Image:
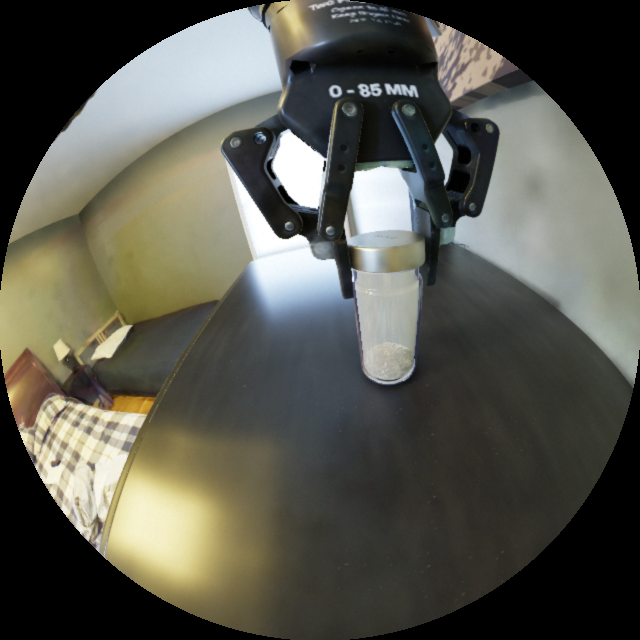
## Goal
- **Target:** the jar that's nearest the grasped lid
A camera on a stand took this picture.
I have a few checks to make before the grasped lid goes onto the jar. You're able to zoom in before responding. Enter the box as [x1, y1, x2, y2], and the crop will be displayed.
[300, 220, 450, 370]
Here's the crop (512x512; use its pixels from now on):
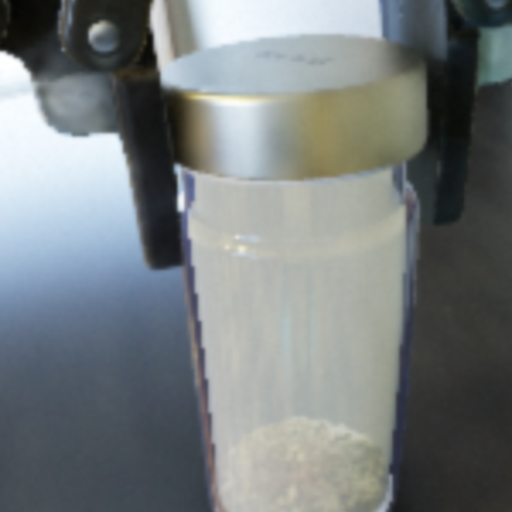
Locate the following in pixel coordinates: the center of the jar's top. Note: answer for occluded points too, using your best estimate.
[294, 190]
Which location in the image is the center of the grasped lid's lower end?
[296, 137]
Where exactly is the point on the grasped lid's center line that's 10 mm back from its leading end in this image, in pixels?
[291, 80]
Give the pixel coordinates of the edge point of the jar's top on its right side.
[413, 186]
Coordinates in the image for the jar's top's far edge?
[292, 149]
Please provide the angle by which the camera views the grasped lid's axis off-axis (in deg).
72°
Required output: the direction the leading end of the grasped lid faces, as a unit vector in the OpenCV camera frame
[0.20, 0.83, 0.52]
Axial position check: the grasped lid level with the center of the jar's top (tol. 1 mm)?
no
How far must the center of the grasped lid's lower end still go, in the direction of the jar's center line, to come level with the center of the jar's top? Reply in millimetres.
10.1 mm
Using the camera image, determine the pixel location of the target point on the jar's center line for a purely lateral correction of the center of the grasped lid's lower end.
[290, 136]
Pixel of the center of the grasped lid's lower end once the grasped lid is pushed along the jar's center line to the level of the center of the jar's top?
[300, 191]
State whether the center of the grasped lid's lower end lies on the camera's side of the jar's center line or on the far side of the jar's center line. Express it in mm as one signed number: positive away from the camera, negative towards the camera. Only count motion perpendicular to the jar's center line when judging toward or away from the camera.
-0.6
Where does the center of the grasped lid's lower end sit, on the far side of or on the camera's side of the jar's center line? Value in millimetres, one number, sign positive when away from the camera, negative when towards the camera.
-0.6
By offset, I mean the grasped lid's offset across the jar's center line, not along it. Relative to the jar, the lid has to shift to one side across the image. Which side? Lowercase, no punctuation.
left
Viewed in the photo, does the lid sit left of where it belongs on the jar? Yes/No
No
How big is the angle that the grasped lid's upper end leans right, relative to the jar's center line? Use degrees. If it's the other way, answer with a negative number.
-1
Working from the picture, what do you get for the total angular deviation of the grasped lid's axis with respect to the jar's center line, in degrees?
1°
